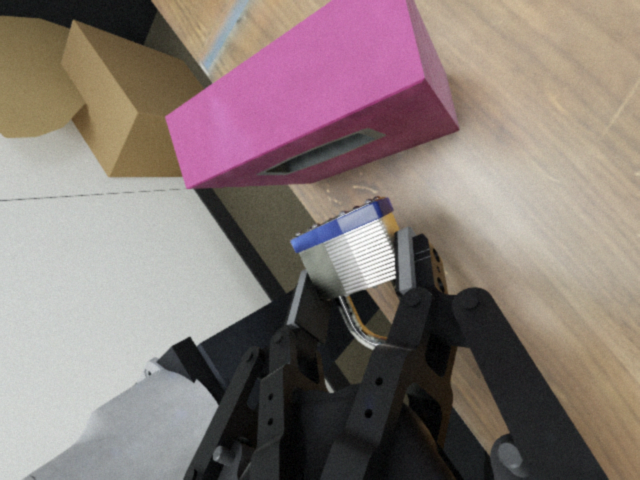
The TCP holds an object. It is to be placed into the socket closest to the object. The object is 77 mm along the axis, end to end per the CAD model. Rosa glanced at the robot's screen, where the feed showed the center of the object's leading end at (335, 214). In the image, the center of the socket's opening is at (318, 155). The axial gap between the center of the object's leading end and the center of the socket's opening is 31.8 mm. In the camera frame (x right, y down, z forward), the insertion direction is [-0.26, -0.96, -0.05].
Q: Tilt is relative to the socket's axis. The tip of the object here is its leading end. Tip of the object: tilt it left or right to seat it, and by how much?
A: Right by 9°
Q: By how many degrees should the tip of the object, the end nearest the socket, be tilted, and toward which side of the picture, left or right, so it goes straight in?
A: 9° to the right
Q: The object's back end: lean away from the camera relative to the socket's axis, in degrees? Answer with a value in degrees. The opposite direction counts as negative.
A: -2
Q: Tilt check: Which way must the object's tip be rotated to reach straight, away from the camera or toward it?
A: The tip must be rotated 2° toward the camera.
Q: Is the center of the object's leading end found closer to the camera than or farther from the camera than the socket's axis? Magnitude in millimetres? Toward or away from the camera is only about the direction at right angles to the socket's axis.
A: Unclear from this view: somewhere between 9.0 mm closer and 2.0 mm farther. I'd look again from closer, or from another side.
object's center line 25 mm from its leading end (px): (355, 259)
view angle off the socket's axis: 78 degrees
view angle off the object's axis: 88 degrees
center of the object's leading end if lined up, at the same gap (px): (334, 215)
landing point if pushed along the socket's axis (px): (319, 153)
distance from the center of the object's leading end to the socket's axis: 4.6 mm
